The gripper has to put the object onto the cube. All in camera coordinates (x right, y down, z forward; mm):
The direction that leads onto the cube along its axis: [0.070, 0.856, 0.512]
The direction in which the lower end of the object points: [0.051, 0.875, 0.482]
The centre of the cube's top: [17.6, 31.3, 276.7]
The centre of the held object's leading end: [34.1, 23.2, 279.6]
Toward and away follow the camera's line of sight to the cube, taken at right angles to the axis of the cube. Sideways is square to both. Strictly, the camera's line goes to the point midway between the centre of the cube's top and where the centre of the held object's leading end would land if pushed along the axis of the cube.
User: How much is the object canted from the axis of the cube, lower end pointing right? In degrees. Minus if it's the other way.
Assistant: -1
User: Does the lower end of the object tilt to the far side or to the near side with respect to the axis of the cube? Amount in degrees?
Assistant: near side, 2°
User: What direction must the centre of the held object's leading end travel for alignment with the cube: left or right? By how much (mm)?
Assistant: left, 16.4 mm
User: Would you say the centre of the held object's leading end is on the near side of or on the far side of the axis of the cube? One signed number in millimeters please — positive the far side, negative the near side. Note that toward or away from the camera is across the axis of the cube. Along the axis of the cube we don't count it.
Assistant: 7.7
